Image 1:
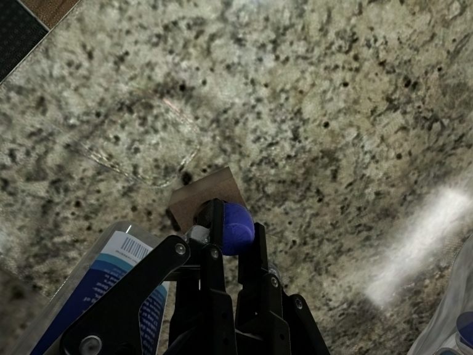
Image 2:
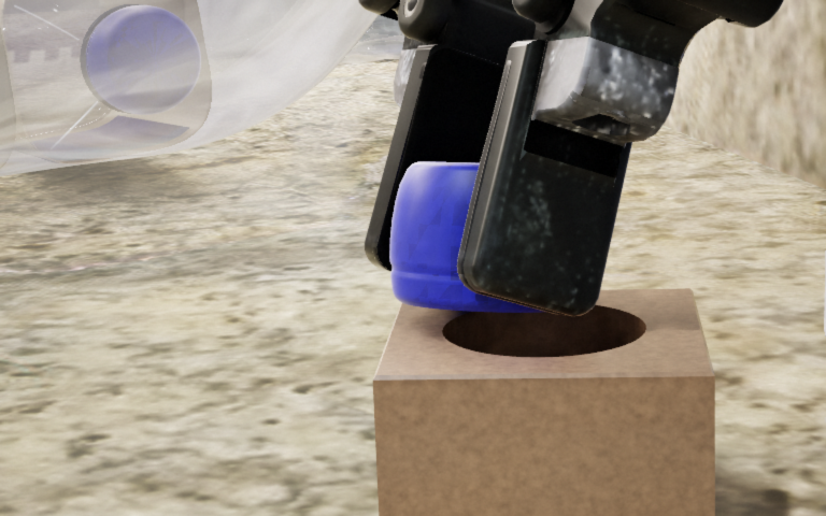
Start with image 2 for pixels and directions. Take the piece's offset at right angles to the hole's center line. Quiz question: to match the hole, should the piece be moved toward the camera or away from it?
Toward it
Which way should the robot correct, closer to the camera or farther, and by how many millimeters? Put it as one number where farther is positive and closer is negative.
-3 mm
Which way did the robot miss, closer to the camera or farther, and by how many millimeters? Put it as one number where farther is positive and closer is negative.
+3 mm
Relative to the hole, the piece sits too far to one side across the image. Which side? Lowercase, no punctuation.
left
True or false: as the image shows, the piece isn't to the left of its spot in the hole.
False
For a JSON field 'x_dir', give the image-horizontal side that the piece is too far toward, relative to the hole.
left
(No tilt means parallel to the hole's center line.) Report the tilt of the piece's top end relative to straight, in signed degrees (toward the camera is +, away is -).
-9°
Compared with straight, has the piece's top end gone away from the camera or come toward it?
Away
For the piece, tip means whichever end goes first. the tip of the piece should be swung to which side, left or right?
right
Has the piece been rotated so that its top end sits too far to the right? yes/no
yes
